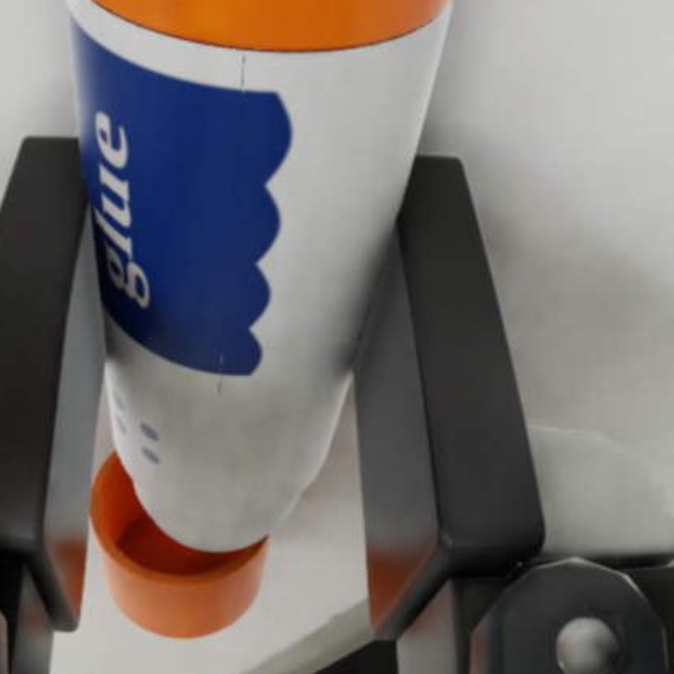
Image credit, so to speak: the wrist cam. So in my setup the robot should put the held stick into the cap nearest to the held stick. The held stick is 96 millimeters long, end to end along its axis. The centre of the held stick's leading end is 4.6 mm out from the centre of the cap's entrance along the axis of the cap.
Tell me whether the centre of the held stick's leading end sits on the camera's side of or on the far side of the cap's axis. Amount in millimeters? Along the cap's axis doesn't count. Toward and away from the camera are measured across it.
far side, 0.3 mm

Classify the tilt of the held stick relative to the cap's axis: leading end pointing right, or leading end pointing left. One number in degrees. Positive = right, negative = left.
-1

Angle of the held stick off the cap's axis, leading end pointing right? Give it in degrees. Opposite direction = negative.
-1

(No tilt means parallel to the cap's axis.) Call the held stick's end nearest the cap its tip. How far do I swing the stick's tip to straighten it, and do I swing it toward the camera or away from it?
4°, toward the camera
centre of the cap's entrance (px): (182, 500)
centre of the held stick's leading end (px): (216, 483)
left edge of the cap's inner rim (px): (98, 497)
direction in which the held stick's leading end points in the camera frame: [-0.03, 0.65, 0.76]
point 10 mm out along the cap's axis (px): (181, 464)
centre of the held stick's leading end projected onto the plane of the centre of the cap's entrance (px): (215, 499)
